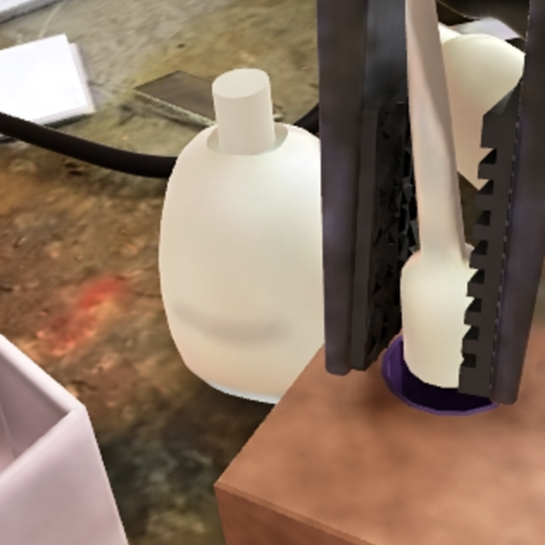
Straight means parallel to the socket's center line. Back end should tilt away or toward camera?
away
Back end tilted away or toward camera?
toward
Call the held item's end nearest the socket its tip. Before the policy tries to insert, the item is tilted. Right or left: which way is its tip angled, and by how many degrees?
Right, 2.8 degrees
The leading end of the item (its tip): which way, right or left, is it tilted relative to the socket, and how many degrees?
Right, 2.8°
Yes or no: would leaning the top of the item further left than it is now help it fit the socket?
no
